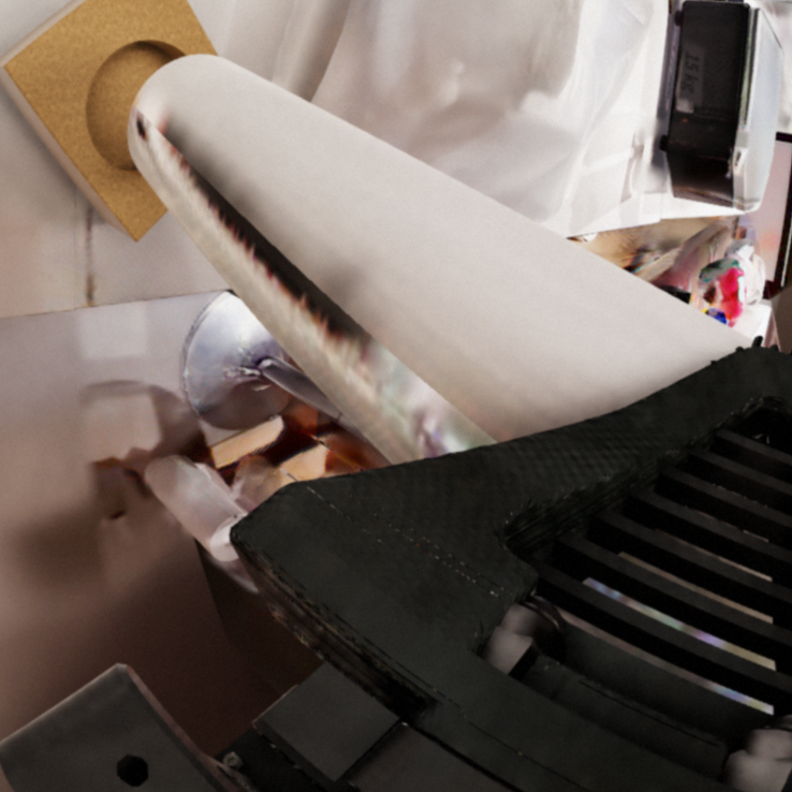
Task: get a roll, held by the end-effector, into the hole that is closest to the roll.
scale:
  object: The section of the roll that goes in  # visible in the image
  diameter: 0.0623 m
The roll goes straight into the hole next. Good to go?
Not yet. Swing the roll's back end 12 degrees toward the top of the picture and 5 degrees further from the camera, pivoting on its leading end. Move the roll 3.4 mm toward the top of the picture and 6.7 mm nearer to the camera. Then push it straight in.
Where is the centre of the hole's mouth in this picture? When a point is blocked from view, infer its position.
(148, 108)
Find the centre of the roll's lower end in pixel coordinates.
(195, 124)
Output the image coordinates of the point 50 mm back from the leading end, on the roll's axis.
(241, 163)
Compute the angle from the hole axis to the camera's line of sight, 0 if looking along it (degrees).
24 degrees
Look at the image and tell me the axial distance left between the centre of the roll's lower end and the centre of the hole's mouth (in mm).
37.6 mm
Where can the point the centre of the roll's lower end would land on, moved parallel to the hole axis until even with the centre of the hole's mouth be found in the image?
(159, 117)
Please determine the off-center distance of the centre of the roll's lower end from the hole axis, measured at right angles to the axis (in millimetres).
7.6 mm
